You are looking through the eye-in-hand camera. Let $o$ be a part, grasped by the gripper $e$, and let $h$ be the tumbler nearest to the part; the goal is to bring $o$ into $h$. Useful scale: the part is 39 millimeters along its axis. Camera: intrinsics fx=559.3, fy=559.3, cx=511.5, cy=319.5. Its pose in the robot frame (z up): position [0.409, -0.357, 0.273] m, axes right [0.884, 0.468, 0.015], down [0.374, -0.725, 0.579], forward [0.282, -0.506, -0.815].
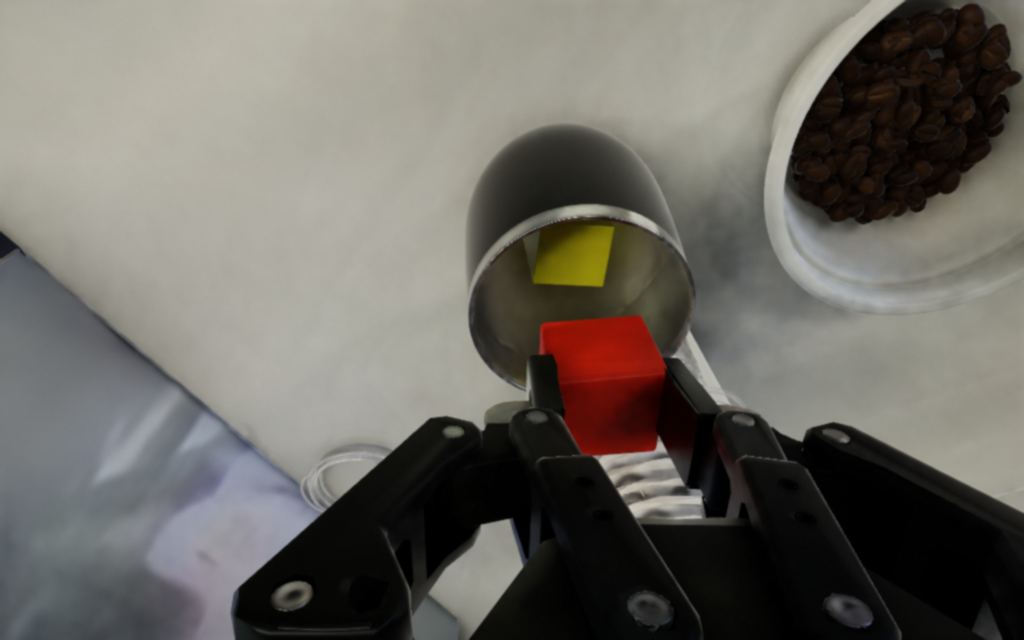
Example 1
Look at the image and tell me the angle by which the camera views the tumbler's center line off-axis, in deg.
36
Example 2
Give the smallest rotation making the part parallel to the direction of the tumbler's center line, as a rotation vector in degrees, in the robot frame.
[3, 2, 0]
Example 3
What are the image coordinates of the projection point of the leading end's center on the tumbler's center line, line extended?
[583, 326]
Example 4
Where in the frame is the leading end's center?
[587, 352]
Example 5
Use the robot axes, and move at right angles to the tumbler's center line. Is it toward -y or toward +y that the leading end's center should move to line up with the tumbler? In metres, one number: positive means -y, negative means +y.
-0.009
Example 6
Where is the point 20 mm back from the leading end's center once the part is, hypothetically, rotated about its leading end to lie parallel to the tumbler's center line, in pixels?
[595, 390]
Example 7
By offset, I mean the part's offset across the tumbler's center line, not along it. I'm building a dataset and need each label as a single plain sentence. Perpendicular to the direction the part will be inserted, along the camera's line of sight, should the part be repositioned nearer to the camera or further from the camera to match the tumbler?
It should be repositioned nearer to the camera.
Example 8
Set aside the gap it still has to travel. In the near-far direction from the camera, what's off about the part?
It's too far from the camera.
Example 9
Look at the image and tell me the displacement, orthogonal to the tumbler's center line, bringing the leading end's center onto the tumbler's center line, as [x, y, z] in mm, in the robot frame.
[-7.5, 8.9, 0.0]
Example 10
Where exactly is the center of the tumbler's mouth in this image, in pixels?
[581, 318]
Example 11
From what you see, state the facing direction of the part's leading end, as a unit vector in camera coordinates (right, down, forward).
[-0.01, -0.53, 0.85]
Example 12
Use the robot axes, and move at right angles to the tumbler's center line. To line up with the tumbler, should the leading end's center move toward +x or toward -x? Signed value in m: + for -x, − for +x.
+0.007
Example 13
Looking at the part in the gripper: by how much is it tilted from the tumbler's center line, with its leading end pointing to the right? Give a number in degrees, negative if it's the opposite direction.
-1
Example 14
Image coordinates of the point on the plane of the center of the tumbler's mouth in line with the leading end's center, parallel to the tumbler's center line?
[585, 344]
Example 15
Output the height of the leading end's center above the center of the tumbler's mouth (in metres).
0.005
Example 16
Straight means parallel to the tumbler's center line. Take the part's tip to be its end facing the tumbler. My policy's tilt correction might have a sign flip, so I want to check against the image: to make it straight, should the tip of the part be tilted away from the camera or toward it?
The tip should be tilted toward the camera.
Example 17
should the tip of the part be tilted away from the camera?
no
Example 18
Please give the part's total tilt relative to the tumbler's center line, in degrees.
3
